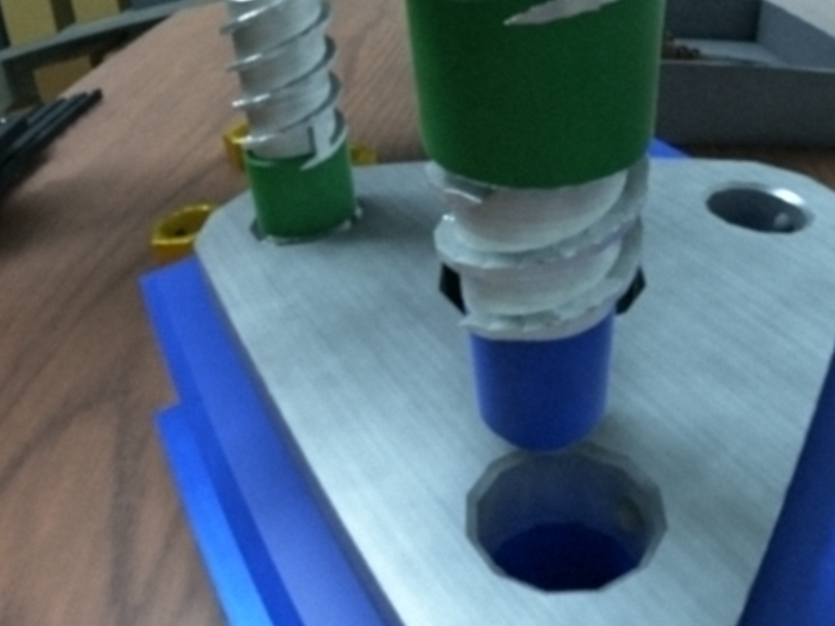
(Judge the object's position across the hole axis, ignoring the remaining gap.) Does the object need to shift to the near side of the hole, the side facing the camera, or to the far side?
near
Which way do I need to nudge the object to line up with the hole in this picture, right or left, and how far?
Right, 3.0 mm
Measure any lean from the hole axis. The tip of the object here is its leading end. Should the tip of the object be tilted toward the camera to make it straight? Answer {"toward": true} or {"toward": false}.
{"toward": true}
